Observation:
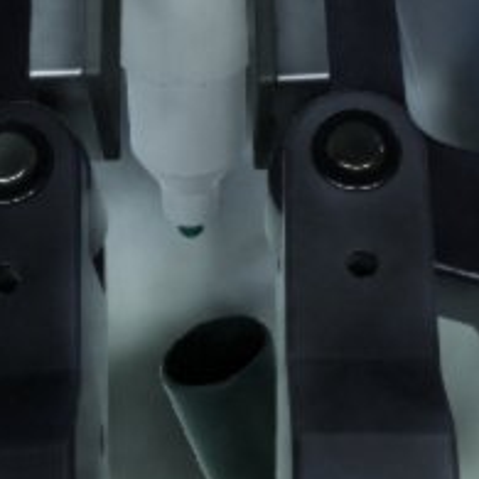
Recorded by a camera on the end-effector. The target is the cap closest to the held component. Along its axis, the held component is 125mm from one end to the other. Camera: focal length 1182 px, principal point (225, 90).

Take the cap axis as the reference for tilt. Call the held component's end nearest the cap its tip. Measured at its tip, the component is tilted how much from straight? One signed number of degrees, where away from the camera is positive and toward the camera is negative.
+16°
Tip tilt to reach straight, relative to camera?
16° toward the camera.
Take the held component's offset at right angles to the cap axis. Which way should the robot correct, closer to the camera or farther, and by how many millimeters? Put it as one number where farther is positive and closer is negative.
-1.4 mm
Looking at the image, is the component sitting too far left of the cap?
No
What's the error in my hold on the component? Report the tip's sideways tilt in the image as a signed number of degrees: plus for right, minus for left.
-16°
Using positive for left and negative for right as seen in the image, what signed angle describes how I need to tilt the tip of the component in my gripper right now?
-16°
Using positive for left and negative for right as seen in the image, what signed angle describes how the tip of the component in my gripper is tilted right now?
16°
